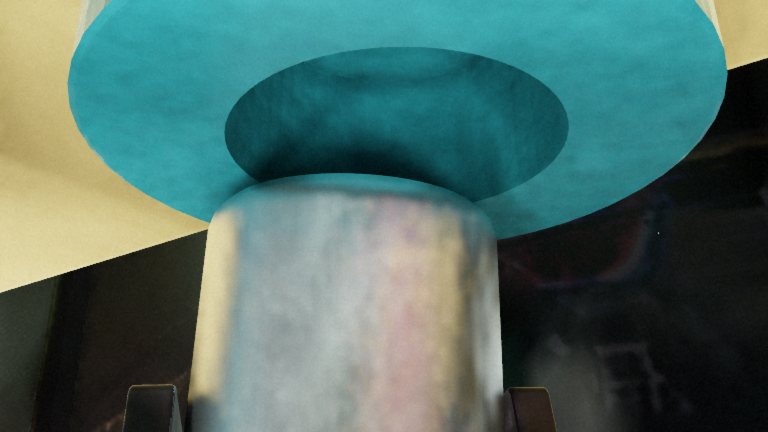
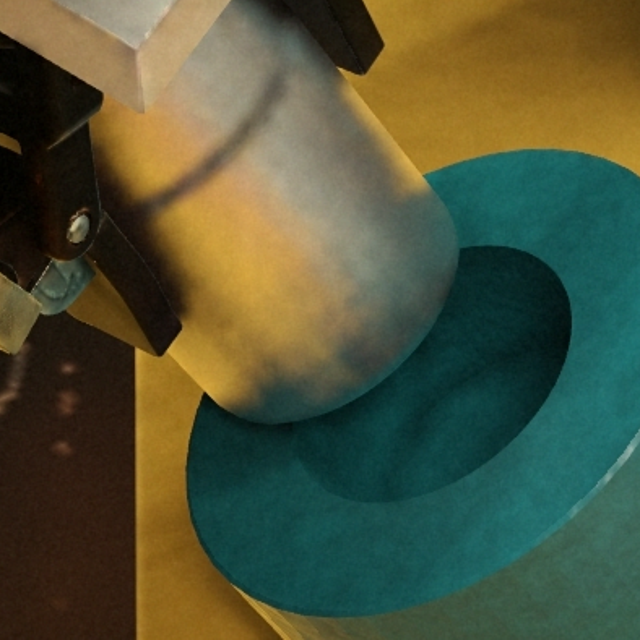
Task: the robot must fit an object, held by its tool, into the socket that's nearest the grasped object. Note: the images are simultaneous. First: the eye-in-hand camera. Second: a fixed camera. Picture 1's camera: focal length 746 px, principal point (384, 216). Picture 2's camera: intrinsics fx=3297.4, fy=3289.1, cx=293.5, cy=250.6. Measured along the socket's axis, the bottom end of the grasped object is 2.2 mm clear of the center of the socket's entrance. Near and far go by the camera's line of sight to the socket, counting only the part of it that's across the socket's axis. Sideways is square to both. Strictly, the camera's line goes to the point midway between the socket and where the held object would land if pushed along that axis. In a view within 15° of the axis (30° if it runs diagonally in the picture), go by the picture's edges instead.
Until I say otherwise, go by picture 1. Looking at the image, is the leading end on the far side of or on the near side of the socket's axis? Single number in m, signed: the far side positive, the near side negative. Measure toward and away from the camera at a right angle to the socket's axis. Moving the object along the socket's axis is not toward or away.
0.0229
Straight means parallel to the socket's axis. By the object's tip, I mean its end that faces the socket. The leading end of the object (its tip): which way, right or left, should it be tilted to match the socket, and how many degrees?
Left, 2°
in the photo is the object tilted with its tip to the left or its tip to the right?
right
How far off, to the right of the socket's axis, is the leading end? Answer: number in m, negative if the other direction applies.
-0.0074
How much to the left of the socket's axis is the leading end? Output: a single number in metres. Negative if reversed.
0.0074
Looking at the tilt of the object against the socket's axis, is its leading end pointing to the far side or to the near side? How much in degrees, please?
5° to the near side
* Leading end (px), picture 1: (354, 214)
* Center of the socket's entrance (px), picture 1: (396, 146)
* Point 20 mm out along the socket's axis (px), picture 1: (398, 263)
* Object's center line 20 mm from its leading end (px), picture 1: (350, 319)
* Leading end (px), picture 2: (343, 318)
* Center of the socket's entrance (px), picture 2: (429, 371)
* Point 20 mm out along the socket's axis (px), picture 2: (371, 300)
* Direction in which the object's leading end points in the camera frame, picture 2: [0.56, 0.64, 0.53]
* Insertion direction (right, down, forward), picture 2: [0.51, 0.61, 0.60]
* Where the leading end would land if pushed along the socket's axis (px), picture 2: (349, 326)
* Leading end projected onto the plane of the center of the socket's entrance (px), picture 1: (354, 203)
